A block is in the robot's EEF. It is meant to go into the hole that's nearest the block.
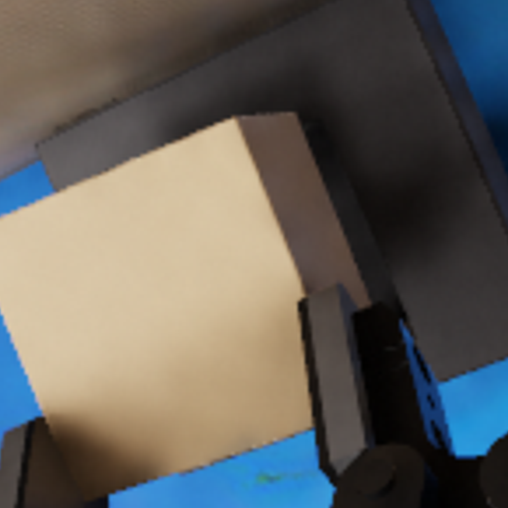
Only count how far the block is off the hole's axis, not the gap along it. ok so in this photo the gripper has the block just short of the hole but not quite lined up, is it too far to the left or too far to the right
too far to the left

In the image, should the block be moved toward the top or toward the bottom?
Bottom

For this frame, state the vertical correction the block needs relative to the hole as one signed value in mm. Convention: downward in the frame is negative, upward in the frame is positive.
-3.3 mm

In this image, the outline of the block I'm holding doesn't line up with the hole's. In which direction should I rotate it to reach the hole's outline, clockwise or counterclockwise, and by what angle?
Counterclockwise, 1.7°.

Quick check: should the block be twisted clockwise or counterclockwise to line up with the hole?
counterclockwise

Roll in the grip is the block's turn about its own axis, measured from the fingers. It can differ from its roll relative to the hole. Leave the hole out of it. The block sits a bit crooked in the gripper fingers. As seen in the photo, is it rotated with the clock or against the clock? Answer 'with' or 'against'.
with

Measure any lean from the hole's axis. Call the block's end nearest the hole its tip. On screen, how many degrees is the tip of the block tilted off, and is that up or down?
2.2°, down

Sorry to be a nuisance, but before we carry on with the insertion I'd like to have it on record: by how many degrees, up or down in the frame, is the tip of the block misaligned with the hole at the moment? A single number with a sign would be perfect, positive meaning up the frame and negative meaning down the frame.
-2.2°

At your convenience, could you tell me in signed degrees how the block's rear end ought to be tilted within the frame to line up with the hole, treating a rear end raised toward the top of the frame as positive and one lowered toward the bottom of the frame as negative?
-2.2°

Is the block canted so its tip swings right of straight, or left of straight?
Left

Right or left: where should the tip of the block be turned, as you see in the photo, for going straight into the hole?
right

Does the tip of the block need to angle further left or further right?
Further right
